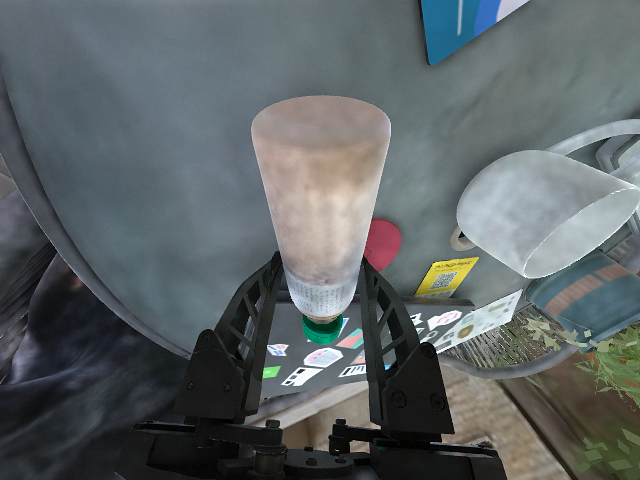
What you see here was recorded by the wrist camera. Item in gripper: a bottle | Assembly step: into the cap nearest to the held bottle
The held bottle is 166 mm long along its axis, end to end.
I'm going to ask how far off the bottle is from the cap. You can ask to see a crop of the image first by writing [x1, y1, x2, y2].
[220, 170, 440, 390]
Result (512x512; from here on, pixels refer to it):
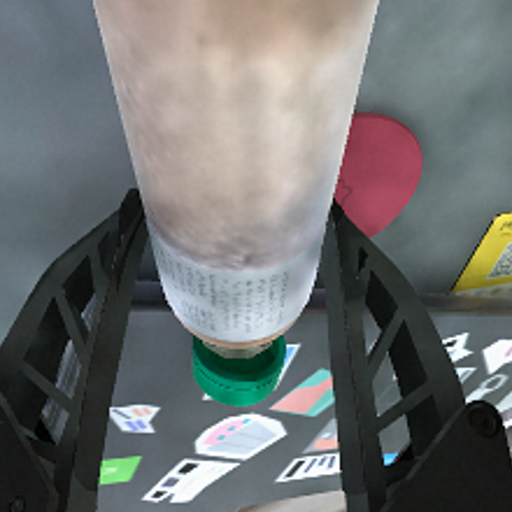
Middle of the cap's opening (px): (239, 341)
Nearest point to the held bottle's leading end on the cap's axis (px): (245, 308)
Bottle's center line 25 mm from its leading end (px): (237, 287)

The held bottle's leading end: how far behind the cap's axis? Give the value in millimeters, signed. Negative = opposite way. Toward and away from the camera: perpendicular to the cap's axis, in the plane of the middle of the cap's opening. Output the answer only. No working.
-5

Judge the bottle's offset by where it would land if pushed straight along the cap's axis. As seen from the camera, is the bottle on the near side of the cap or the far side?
near

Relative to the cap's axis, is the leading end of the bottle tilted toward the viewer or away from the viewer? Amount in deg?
Away, 20°

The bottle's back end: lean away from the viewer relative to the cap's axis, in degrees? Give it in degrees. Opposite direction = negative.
-20

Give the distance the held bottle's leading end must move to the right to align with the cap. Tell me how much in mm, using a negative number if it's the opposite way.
3
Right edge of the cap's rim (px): (279, 348)
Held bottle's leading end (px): (237, 316)
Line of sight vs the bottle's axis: 24°
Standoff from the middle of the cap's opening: 20 mm
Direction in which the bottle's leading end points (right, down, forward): [0.01, 0.65, 0.76]
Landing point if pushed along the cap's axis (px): (232, 349)
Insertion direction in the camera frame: [-0.10, 0.86, 0.50]

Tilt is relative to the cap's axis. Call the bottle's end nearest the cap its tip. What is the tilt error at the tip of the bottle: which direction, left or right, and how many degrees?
Right, 4°

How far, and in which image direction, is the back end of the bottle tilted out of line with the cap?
4° to the left
